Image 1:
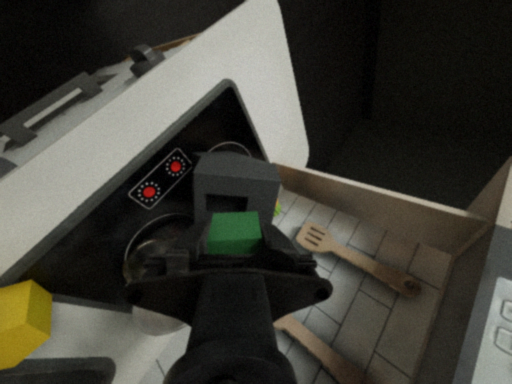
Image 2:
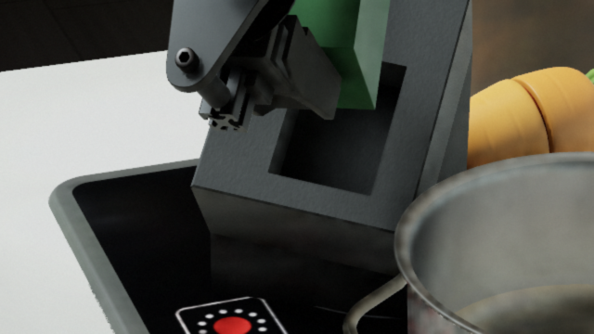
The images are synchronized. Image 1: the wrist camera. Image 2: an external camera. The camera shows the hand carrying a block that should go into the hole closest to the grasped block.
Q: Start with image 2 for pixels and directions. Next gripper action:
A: Tilt the block's back end 5° to the right and 2° nearer to the camera, pivoting on its leading end. Turn it 8° clockwise, as seen from its back end. Move the block 3.7 mm to the left and 10.4 mm nearer to the camera. Then guide it straight in.
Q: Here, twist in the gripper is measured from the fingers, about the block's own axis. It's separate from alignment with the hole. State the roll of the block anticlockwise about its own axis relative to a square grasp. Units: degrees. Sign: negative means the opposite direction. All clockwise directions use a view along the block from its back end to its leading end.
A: 5
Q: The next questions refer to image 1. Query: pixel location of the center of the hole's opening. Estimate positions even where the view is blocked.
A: (225, 208)
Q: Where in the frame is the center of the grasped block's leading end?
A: (236, 225)
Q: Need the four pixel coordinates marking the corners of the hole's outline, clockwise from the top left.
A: (203, 193), (248, 197), (245, 222), (203, 219)
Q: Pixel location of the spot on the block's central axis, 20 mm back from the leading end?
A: (235, 239)
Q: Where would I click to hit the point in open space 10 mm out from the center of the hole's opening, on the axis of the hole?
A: (224, 214)
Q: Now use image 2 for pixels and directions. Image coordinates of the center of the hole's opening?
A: (337, 119)
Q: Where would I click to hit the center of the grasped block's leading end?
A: (337, 47)
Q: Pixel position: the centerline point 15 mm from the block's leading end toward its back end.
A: (328, 22)
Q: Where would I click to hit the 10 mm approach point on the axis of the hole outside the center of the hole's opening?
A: (335, 105)
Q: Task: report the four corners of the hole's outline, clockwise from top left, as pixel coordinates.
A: (306, 45), (407, 66), (370, 196), (267, 172)
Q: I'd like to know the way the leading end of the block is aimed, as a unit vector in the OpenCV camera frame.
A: [0.19, 0.39, 0.90]
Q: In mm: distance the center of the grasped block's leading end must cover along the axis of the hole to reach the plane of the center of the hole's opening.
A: 25.3 mm
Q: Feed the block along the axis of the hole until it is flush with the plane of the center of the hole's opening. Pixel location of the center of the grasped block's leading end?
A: (344, 85)
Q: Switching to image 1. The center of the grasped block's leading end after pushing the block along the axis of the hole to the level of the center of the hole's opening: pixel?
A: (236, 208)
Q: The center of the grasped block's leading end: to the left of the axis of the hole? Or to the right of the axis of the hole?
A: right
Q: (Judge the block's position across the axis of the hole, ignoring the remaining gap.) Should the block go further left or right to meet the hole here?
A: left
